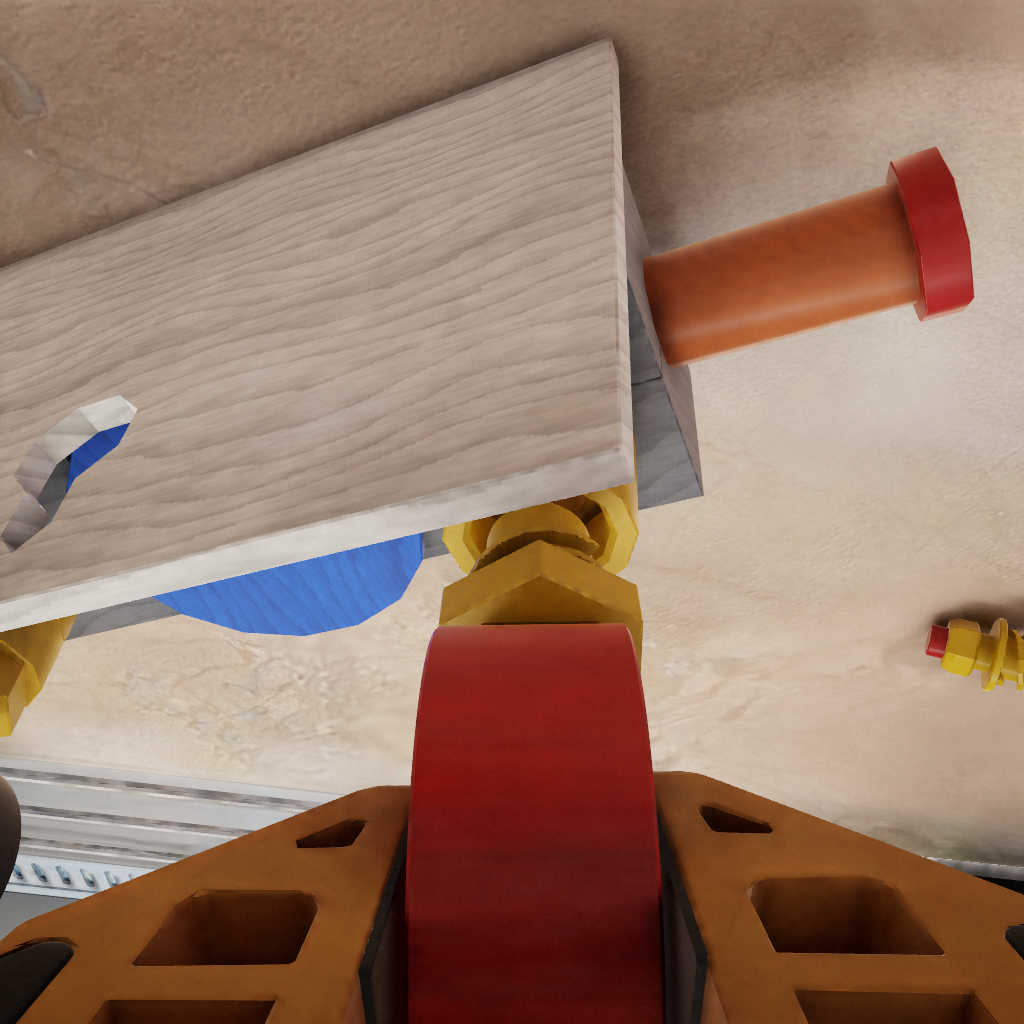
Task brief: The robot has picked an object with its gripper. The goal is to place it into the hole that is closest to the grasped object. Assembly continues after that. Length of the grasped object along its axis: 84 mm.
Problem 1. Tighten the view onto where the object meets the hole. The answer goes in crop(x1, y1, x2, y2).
crop(200, 380, 750, 930)
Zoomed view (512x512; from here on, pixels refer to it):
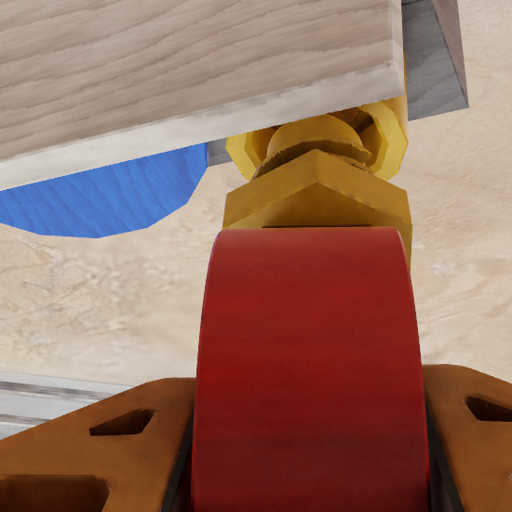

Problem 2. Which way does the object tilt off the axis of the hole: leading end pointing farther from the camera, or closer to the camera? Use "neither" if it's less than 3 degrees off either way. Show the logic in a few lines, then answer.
If it were straight, the object would be seen about 47° from end-on
It's seen about 32° from end-on
Its rear end leans 47 - 32 = 15° closer to the camera, so its leading end points farther from the camera
Answer: Farther

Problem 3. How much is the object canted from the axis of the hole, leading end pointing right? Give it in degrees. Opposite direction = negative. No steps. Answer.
-2

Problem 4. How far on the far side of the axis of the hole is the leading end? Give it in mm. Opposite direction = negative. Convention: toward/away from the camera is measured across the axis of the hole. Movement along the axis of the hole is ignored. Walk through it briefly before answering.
Leading end at (315, 149), hole at (315, 146)
Gap along the axis ≈ 4.2 mm
Pushed straight in, it lands at (316, 130)
Its miss has a component of 16.4 px closer to the camera
Scale that way ≈ 4.31 px/mm
Offset = 16.4 / 4.31 = 3.8 mm
Answer: -3.8
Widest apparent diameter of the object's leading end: 93 px
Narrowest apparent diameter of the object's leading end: 78 px
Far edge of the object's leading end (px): (313, 187)
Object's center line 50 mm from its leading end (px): (320, 392)
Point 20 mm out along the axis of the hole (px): (310, 244)
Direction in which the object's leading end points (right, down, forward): [0.01, -0.51, 0.86]
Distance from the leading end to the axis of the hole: 3.8 mm
